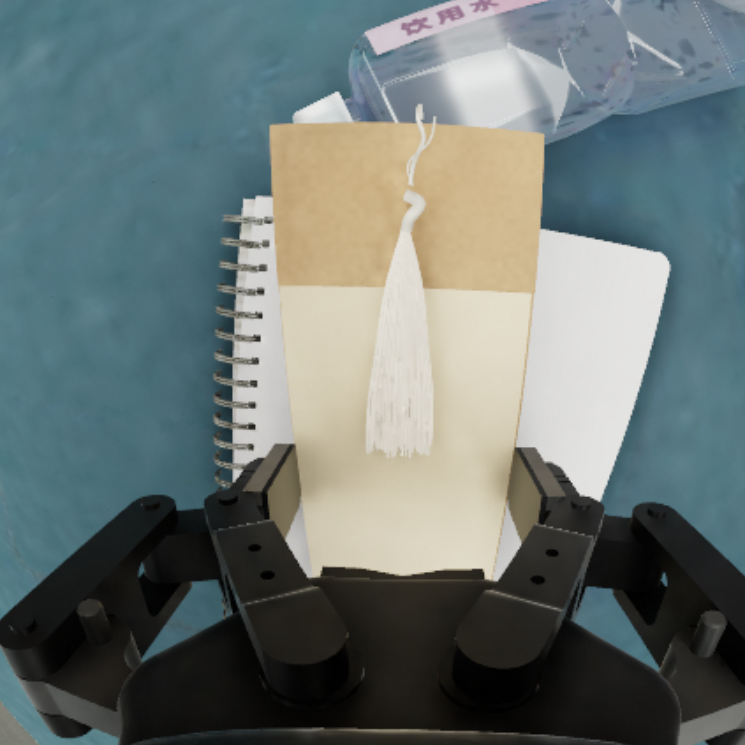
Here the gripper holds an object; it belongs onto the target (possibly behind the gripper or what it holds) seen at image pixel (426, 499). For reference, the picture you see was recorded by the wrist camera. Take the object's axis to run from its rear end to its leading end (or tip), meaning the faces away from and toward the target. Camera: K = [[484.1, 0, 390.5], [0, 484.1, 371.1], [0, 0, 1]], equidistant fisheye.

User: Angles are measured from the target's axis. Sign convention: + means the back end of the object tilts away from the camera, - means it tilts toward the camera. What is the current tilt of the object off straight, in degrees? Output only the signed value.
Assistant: +11
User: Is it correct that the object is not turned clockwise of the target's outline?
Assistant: Yes
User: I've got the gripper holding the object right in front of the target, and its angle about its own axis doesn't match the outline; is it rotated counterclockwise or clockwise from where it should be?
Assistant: It's rotated 8° counterclockwise from where it should be.
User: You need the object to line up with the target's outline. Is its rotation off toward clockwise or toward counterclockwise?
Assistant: It's off toward counterclockwise.
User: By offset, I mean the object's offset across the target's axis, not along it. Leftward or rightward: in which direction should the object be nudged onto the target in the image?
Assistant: Rightward
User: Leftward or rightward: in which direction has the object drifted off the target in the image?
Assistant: Leftward
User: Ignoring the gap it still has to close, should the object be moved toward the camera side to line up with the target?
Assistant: No
